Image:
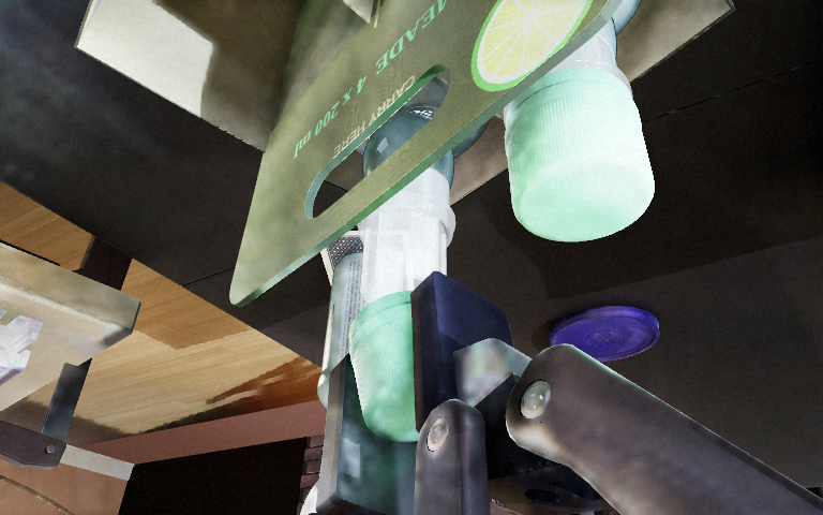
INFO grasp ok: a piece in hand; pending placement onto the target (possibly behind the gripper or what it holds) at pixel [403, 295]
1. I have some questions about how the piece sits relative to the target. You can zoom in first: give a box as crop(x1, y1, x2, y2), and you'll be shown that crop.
crop(300, 260, 470, 430)
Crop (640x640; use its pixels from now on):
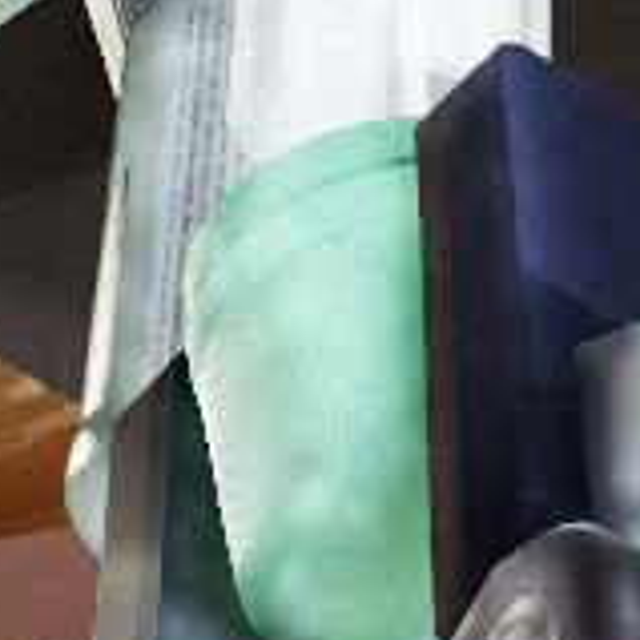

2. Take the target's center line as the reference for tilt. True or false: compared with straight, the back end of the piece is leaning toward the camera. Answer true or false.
true

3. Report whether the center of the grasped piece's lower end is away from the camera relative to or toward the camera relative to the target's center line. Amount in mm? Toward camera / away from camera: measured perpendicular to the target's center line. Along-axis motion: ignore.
Away, 0.3 mm

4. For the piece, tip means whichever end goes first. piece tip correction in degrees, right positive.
13

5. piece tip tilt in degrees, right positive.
-13
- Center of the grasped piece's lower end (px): (384, 254)
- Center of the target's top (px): (389, 135)
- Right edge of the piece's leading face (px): (578, 225)
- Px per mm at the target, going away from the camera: 7.9
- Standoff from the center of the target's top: 8.3 mm
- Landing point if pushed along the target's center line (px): (388, 137)
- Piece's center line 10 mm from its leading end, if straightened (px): (378, 406)
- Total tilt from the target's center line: 19°
